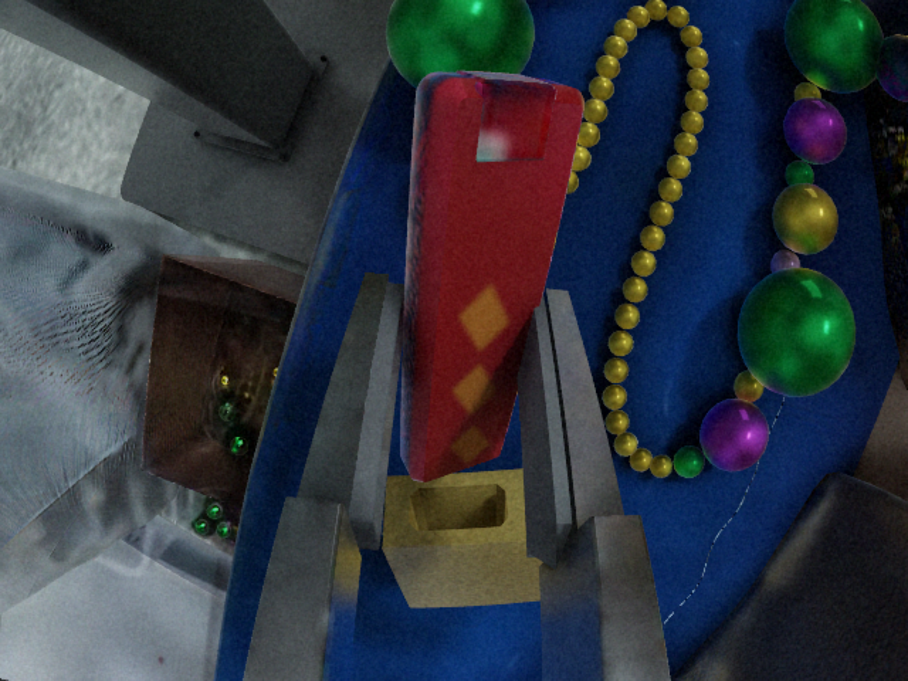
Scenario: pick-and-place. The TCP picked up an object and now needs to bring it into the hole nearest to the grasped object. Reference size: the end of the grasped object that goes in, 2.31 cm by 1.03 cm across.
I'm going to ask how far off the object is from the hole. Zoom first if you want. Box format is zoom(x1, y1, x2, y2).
zoom(160, 90, 660, 590)
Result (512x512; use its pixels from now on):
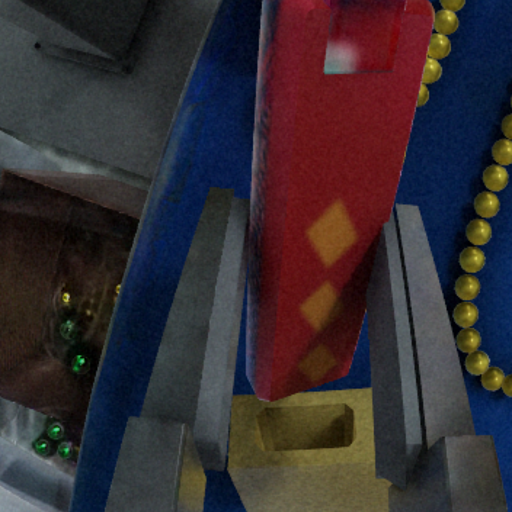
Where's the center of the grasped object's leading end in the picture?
(298, 376)
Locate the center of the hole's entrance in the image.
(305, 427)
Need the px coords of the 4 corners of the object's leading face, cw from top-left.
(244, 375), (331, 348), (350, 376), (261, 408)
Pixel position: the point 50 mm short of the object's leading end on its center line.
(328, 182)
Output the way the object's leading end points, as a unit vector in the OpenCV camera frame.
[-0.10, 0.77, 0.63]
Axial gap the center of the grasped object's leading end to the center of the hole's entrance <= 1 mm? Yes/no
no
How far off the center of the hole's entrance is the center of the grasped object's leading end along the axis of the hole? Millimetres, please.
23.7 mm
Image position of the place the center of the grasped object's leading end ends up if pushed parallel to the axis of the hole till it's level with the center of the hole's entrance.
(304, 429)
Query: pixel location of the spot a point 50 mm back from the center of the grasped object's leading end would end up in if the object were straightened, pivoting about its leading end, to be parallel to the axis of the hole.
(276, 181)
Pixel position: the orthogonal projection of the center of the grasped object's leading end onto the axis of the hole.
(299, 374)
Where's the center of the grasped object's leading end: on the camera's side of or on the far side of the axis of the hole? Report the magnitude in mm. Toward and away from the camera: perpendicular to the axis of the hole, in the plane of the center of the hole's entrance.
camera's side, 0.6 mm
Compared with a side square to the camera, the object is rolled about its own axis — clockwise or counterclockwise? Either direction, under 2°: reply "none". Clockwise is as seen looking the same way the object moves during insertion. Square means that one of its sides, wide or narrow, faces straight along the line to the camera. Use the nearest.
counterclockwise
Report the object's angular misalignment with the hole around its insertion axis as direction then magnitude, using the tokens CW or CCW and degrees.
CCW 25
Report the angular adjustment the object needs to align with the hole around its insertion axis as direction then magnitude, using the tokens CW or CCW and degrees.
CW 25
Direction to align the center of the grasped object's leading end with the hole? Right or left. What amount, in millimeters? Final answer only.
right, 0.2 mm
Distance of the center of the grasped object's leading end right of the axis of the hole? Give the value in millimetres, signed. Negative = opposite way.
-0.2
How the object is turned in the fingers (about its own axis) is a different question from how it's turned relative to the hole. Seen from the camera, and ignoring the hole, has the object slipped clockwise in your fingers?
No
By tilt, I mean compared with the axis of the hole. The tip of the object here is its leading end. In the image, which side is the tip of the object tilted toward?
Left
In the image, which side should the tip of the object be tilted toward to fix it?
Right
